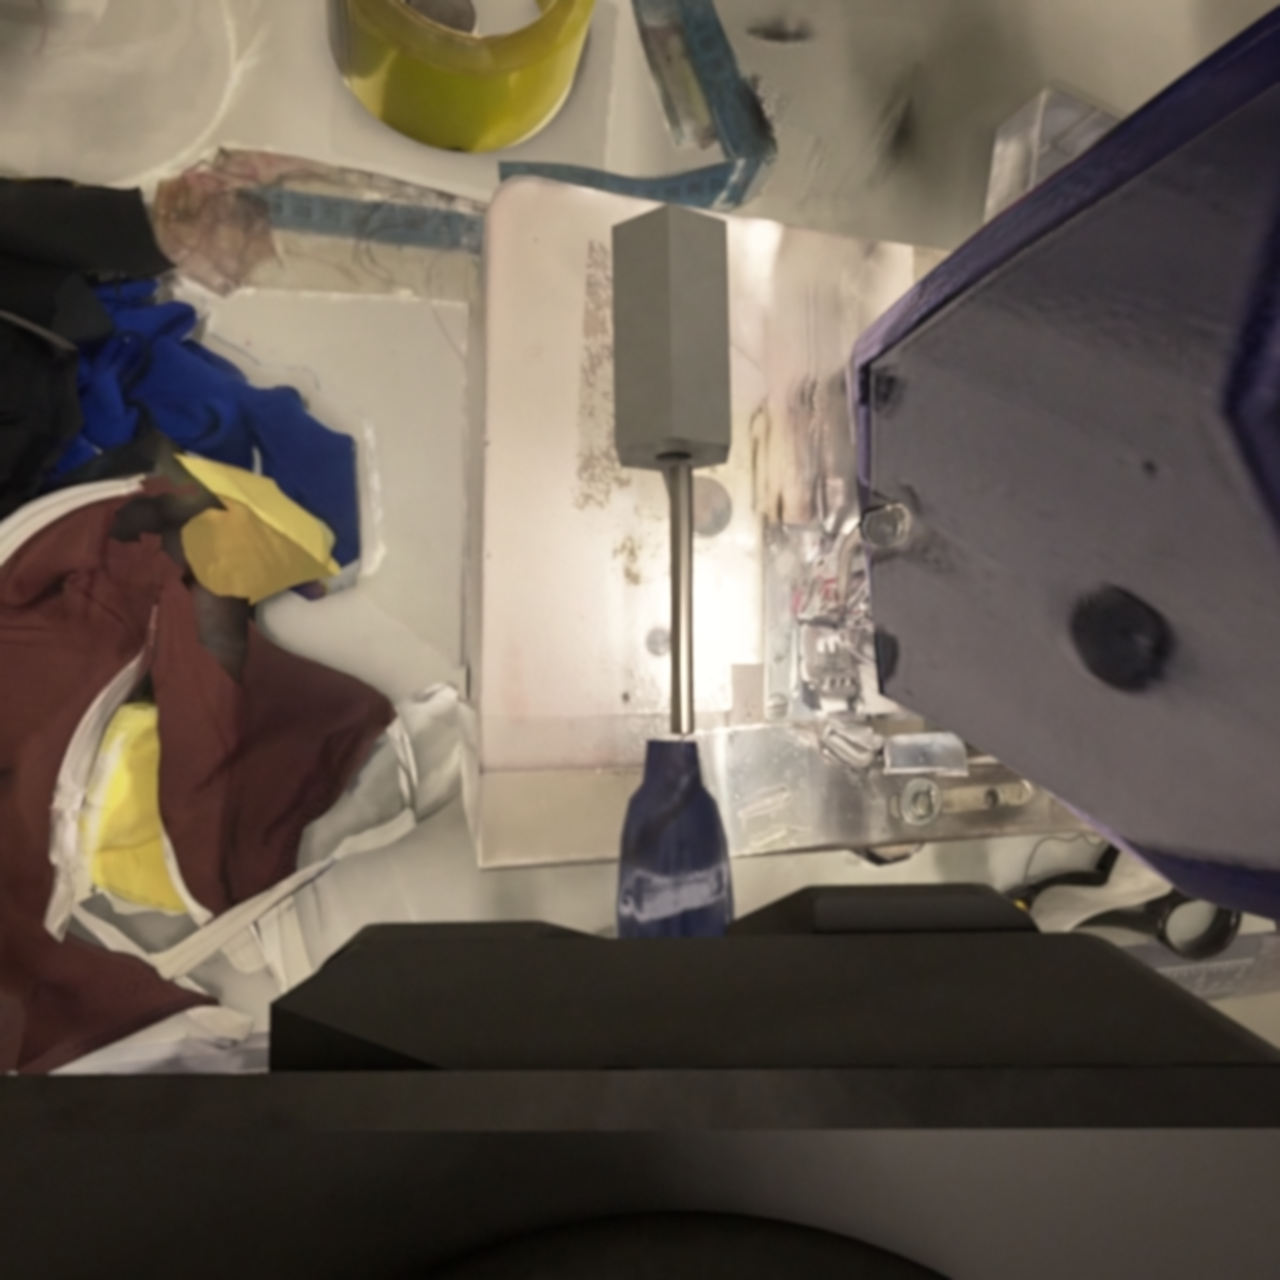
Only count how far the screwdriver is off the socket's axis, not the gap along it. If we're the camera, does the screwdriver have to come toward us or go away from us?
toward us
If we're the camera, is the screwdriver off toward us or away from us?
away from us
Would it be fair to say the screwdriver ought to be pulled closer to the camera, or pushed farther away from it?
pulled
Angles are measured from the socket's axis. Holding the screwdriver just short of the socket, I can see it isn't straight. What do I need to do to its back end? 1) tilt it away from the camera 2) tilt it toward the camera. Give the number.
1
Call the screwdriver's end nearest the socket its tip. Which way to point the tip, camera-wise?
Toward the camera.
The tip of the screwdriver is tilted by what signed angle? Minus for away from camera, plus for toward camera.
-3°
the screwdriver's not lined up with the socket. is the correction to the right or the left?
to the left
